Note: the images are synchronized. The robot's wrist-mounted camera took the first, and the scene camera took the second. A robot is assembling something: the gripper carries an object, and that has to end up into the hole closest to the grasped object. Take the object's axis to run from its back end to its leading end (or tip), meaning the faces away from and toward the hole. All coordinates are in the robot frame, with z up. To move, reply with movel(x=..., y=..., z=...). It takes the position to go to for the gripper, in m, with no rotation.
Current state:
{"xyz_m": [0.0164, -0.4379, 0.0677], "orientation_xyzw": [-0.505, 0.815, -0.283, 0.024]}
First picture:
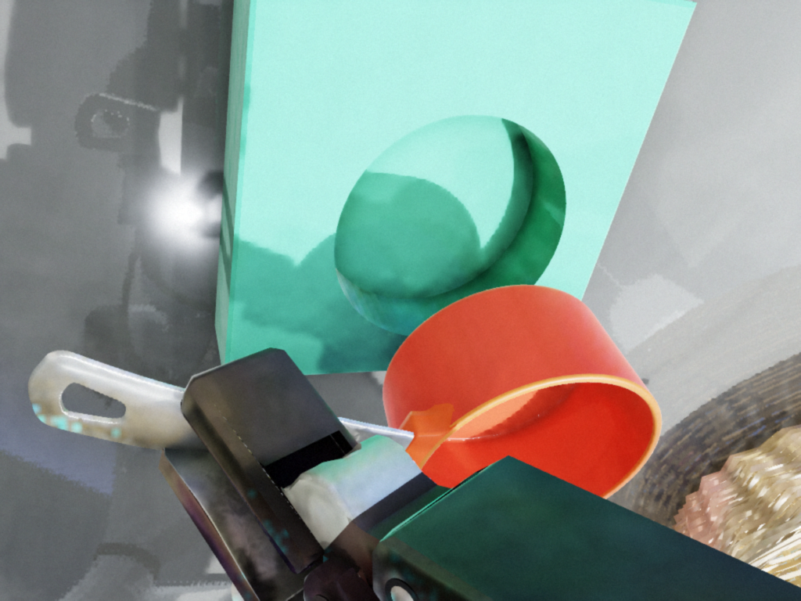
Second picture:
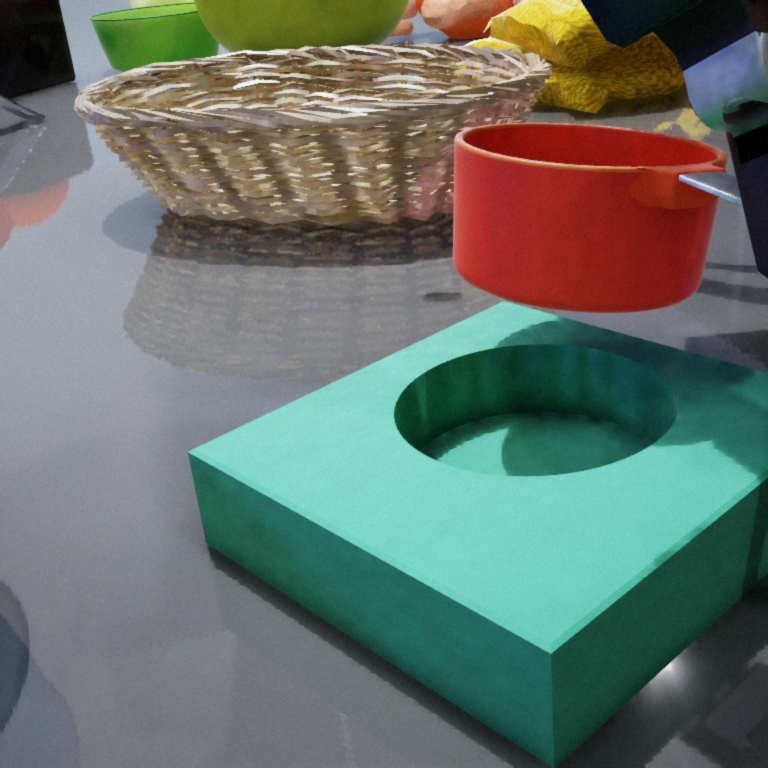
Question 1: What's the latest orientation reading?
[-0.505, 0.815, -0.283, 0.024]

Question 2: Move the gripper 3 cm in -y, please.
movel(x=0.0164, y=-0.4679, z=0.0677)
